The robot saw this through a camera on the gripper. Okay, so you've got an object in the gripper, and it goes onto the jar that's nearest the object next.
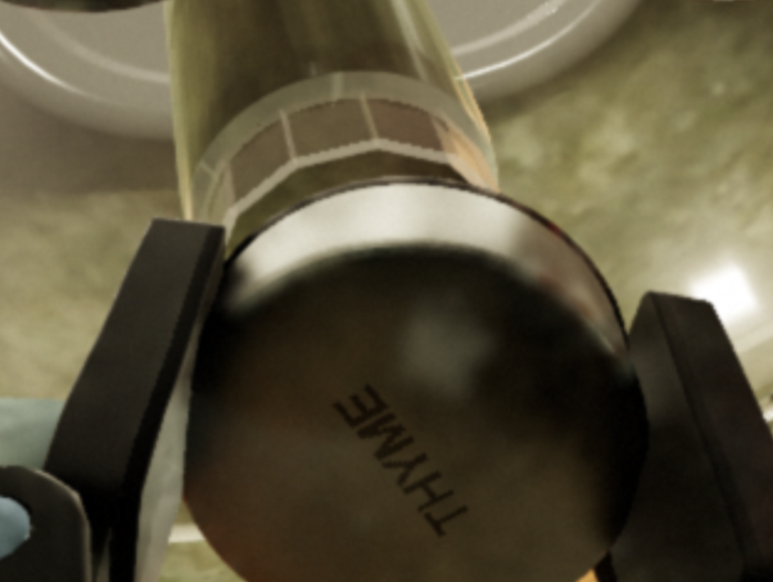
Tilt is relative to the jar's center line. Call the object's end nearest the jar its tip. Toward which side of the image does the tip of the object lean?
Right
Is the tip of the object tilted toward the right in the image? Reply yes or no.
yes
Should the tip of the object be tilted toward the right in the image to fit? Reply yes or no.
no
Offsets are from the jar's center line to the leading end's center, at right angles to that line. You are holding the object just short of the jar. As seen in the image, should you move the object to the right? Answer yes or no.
No
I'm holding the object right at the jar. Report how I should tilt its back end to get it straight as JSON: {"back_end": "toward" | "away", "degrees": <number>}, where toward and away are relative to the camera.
{"back_end": "away", "degrees": 19}
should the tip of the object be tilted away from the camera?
no
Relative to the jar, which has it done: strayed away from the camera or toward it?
toward
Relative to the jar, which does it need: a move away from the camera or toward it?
away
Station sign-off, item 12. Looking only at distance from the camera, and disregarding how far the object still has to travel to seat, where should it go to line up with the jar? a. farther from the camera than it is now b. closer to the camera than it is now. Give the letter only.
a
